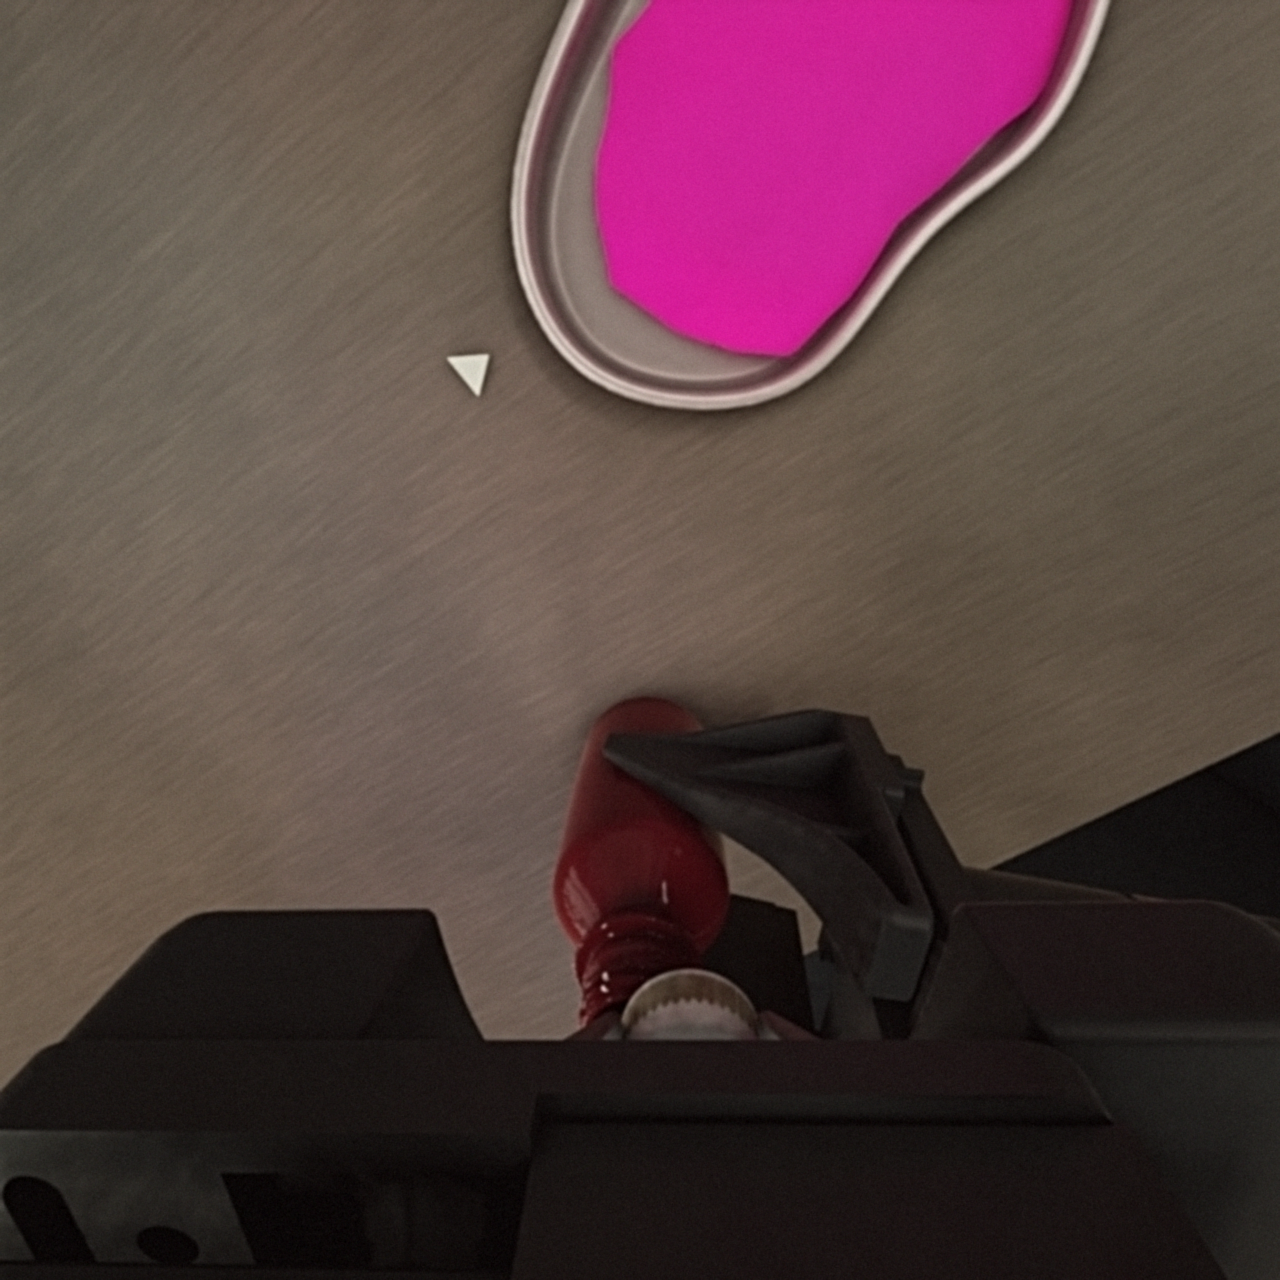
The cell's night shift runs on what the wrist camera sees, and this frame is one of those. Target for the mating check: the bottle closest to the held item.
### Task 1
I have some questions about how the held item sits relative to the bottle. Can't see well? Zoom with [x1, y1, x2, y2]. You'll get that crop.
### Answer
[500, 850, 840, 1190]
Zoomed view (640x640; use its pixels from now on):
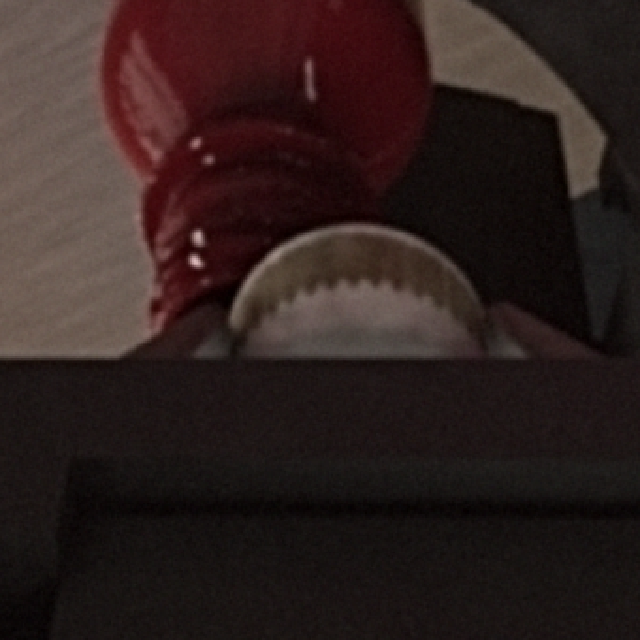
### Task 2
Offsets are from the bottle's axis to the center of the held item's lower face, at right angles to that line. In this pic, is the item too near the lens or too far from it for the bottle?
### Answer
Too near
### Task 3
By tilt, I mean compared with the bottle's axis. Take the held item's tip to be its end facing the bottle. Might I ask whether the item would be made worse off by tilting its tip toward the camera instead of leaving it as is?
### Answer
No
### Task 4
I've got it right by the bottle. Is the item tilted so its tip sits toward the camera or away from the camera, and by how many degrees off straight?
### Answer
Tip away from the camera, 12°
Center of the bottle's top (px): [253, 348]
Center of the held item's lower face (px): [357, 344]
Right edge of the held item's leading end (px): [488, 347]
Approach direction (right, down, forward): [0.03, -0.32, 0.95]
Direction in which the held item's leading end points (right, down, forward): [0.03, -0.12, 0.99]
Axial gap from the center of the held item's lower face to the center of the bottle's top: 6.8 mm
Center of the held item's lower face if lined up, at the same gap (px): [251, 398]
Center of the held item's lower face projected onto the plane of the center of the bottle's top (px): [355, 295]
